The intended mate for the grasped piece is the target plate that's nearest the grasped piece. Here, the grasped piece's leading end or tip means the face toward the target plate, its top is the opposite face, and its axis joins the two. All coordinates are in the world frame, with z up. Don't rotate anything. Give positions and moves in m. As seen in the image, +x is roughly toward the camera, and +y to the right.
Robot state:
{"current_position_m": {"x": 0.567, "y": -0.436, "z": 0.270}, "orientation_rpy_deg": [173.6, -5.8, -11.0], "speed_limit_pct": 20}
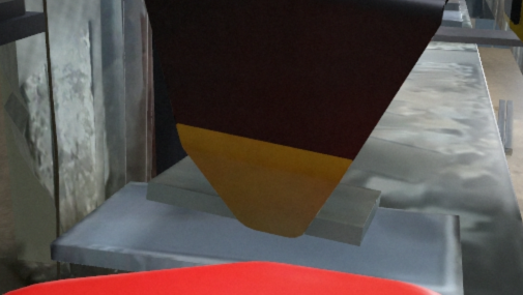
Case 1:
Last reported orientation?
[173.6, -5.8, -11.0]

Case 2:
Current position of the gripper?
{"x": 0.567, "y": -0.436, "z": 0.270}

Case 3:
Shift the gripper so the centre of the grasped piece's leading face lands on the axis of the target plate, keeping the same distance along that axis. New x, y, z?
{"x": 0.567, "y": -0.435, "z": 0.270}
